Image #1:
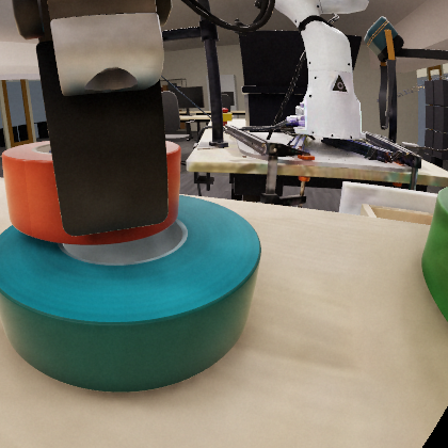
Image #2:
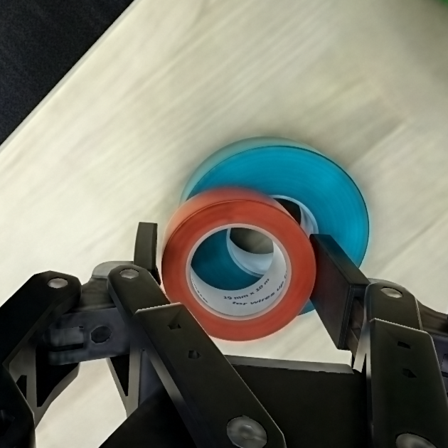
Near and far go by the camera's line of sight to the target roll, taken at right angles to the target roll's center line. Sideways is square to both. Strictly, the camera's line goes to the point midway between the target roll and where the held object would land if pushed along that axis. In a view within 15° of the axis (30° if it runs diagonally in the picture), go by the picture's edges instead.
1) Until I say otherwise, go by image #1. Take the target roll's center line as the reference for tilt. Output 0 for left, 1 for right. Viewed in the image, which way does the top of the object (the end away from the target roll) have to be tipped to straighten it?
0
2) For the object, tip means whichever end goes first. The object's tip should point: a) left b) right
b
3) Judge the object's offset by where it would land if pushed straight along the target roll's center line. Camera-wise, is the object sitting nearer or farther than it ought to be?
farther
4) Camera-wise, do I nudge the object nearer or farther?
nearer
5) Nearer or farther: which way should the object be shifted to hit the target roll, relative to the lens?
Nearer
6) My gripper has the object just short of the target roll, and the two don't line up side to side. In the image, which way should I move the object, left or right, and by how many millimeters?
Right, 7.4 mm
